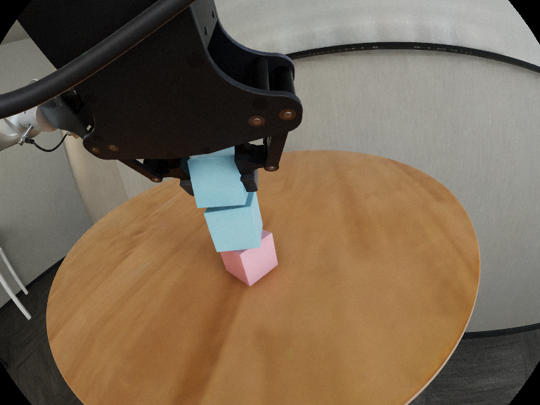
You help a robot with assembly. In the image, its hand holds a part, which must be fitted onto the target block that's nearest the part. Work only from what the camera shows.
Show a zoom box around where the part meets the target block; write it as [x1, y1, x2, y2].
[170, 130, 290, 250]
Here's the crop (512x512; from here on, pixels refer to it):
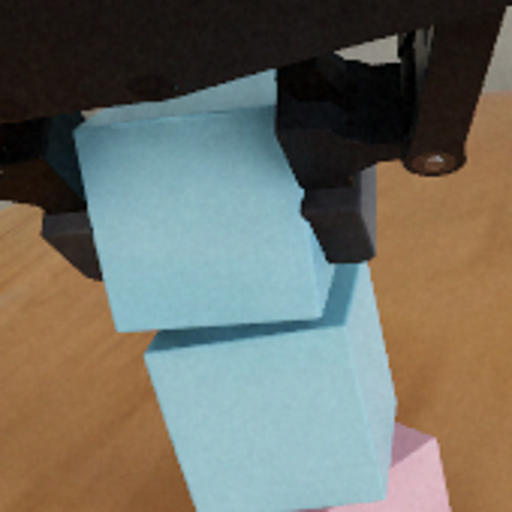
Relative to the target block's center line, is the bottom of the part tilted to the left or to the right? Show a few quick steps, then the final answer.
Bottom at (237, 284)
30 mm back along its center line: (204, 92)
If it were straight, that would be at (190, 93)
The difference has a component of 14.5 px to the right
At about 7.01 px/mm, that's 14.5 / 7.01 = 2.1 mm
Its back end leans asin(2.1 / 30) = 4° that way, so its bottom points to the left
Final answer: left
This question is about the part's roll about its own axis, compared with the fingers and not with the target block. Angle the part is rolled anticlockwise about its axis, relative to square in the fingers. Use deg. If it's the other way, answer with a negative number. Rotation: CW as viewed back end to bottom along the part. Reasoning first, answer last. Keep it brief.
Across its bottom, its midline runs from (145, 291) to (334, 276)
Square in the fingers, that would run from (145, 291) to (334, 277)
So it's rolled about 1° anticlockwise
Final answer: +1
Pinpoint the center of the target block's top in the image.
(260, 296)
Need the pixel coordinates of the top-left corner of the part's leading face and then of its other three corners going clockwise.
(170, 255), (344, 240), (322, 320), (115, 334)
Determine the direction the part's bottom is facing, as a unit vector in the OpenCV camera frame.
[0.09, 0.90, 0.42]
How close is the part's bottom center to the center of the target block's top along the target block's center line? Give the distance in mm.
2.6 mm
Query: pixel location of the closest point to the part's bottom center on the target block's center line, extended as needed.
(256, 281)
